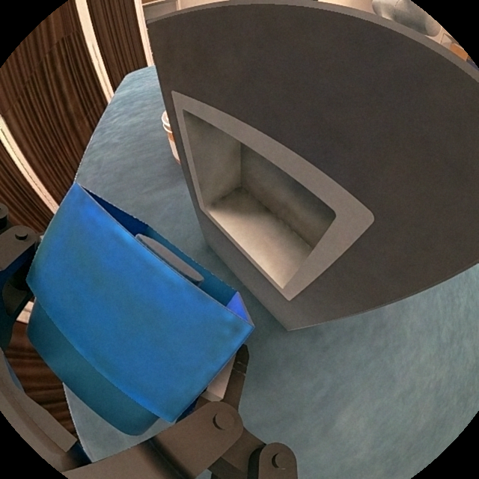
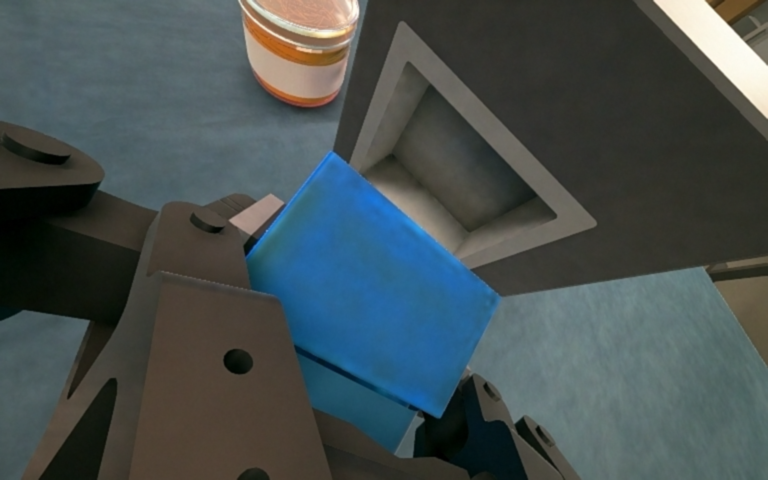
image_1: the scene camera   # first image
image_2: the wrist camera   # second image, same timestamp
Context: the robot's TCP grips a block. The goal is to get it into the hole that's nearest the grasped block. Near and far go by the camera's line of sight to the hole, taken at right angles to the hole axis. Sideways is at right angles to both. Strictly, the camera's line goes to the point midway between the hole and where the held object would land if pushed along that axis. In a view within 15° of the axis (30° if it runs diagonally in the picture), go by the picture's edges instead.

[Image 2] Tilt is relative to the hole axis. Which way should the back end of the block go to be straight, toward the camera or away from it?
Toward the camera, by 14°.
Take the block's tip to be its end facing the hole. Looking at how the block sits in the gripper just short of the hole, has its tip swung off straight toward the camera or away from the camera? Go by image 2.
Its tip has swung 14° toward the camera.
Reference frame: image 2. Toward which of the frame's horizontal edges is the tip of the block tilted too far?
Toward the top edge
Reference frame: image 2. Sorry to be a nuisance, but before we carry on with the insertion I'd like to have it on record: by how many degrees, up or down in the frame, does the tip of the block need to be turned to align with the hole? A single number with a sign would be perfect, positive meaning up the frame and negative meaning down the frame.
-13°
